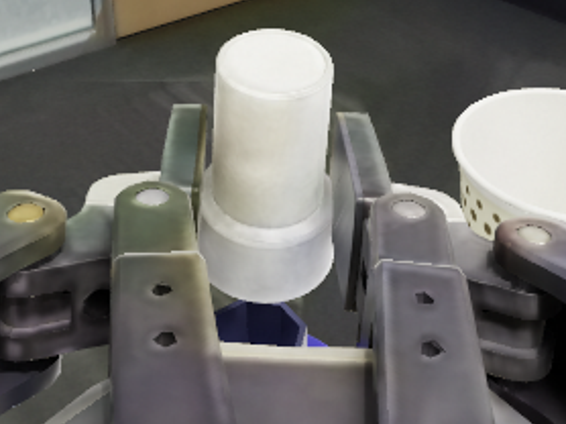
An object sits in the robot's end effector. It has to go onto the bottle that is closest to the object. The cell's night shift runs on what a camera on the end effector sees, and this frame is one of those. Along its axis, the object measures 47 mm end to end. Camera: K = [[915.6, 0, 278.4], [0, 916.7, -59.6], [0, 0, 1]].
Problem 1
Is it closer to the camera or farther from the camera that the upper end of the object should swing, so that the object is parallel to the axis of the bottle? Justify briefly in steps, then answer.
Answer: Lower end at (263, 247)
30 mm back along its center line: (271, 133)
If it were straight, that would be at (259, 119)
The difference has a component of 12.5 px closer to the camera
At about 2.71 px/mm, that's 12.5 / 2.71 = 4.6 mm
Its upper end leans asin(4.6 / 30) = 9° that way, so its lower end points farther from the camera
Answer: farther
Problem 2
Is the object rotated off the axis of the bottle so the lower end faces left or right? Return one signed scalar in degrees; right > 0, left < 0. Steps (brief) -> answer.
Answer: Lower end at (263, 247)
30 mm back along its center line: (271, 133)
If it were straight, that would be at (259, 119)
The difference has a component of 10.7 px right
At about 5.19 px/mm, that's 10.7 / 5.19 = 2.1 mm
Its upper end leans asin(2.1 / 30) = 4° that way, so its lower end points left
Answer: -4
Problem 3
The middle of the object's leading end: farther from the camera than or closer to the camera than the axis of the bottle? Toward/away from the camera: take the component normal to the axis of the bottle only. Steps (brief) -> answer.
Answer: Lower end at (263, 247), bottle at (253, 334)
Gap along the axis ≈ 24.0 mm
Pushed straight on, it lands at (266, 340)
Its miss has a component of 7.1 px closer to the camera
Scale that way ≈ 3.43 px/mm
Offset = 7.1 / 3.43 = 2.1 mm
Answer: closer
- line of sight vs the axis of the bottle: 47°
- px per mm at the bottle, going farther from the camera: 3.4
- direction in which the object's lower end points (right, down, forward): [-0.06, 0.88, 0.47]
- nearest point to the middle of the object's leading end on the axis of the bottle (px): (250, 241)
